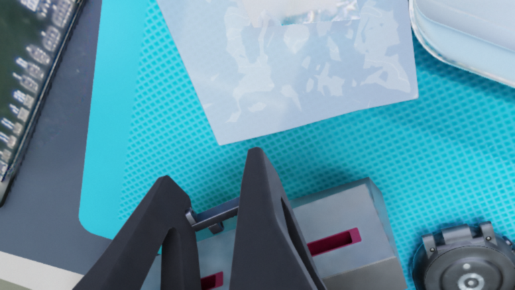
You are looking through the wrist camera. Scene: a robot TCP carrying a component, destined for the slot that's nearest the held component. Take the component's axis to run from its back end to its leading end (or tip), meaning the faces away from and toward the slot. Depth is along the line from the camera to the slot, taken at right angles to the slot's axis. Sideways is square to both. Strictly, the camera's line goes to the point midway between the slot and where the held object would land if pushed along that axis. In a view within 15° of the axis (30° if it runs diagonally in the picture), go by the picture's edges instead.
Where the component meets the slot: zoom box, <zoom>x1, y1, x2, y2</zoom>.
<zoom>140, 50, 380, 290</zoom>
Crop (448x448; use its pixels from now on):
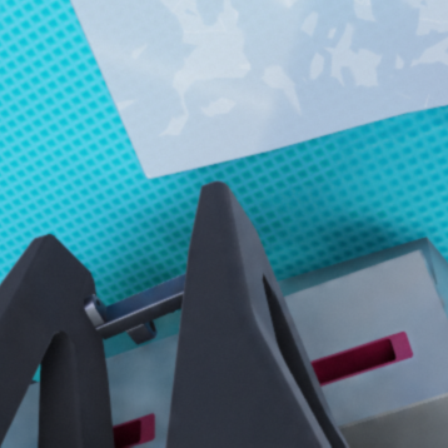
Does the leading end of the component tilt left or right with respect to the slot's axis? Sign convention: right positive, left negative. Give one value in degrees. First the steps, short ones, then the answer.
Leading end at [190, 320]
10 mm back along its center line: [163, 282]
If it were straight, that would be at [164, 282]
The difference has a component of 0.9 px left
At about 6.32 px/mm, that's 0.9 / 6.32 = 0.1 mm
Its back end leans asin(0.1 / 10) = 1° that way, so its leading end points right
So: +1
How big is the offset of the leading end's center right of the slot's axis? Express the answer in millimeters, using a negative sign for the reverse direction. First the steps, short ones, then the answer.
Leading end at [190, 320], slot at [319, 372]
Gap along the axis ≈ 21.8 mm
Pushed straight in, it lands at [240, 391]
Its miss has a component of 77.4 px left
Scale that way ≈ 5.53 px/mm
Offset = 77.4 / 5.53 = 14.0 mm
So: -14.0
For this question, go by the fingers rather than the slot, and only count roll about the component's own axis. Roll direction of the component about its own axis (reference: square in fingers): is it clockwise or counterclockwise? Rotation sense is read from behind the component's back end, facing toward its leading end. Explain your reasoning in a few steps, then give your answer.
Across its leading end, its midline runs from [140, 340] to [242, 298]
Square in the fingers, that would run from [140, 334] to [242, 304]
So it's rolled about 7° counterclockwise
So: Counterclockwise
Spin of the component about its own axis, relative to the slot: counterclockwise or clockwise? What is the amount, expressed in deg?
Counterclockwise, 3°
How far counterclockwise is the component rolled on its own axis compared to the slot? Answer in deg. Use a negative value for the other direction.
+3
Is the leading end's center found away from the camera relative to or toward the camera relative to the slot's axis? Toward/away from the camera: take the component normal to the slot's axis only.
Away
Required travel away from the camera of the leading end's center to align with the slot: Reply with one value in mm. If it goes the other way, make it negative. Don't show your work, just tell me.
-6.4
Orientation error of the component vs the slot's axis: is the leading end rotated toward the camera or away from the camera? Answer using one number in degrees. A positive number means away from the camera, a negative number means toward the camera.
0
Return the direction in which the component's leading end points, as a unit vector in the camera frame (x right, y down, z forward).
[0.41, 0.71, 0.57]
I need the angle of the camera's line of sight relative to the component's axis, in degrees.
47°
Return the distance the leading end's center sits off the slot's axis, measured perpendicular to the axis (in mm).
15.4 mm
